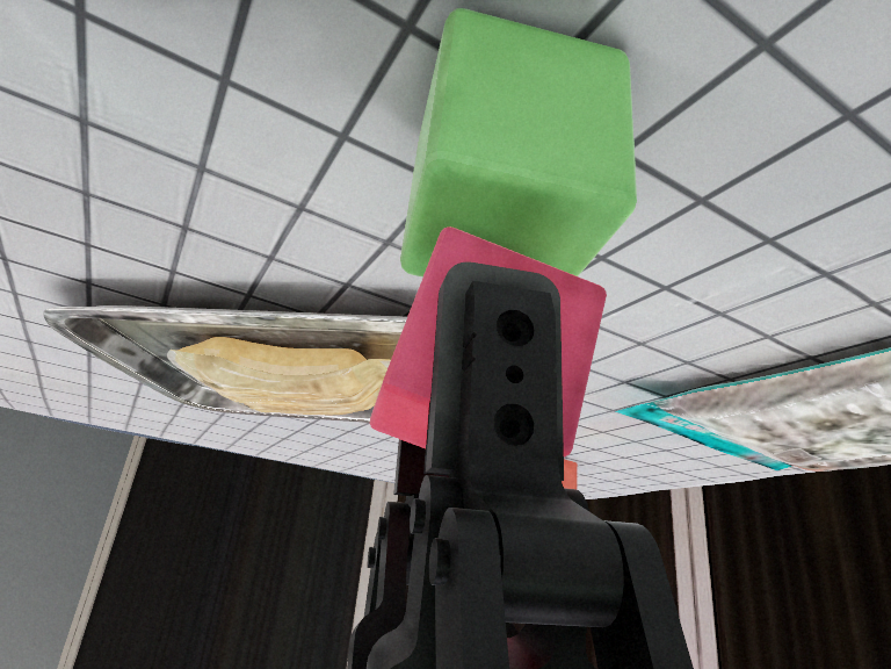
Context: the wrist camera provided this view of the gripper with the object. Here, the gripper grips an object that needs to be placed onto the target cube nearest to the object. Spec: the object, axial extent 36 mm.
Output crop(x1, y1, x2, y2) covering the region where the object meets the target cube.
crop(370, 0, 890, 520)
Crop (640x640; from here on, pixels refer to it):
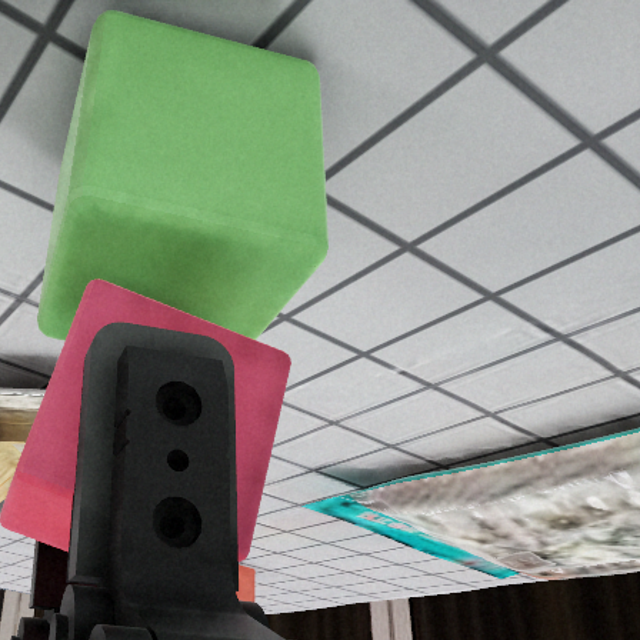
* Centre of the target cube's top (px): (164, 304)
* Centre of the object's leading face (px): (164, 358)
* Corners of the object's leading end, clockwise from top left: (92, 271), (297, 351), (218, 425), (58, 364)
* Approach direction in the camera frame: [0.10, -0.91, 0.41]
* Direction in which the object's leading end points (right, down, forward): [0.30, -0.86, 0.41]
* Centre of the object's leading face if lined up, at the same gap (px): (160, 376)
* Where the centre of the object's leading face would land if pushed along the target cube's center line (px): (168, 283)

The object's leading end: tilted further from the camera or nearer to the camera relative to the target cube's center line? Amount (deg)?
Further, 2 deg

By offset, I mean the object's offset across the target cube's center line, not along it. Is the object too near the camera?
Yes

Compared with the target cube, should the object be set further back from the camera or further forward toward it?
Further back

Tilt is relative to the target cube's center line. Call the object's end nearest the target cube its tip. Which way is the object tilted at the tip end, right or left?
Right

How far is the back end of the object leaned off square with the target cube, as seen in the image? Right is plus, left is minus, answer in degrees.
-12°

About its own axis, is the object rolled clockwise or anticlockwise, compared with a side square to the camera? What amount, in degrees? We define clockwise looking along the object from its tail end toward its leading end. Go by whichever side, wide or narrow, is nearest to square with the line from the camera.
Clockwise, 9 deg
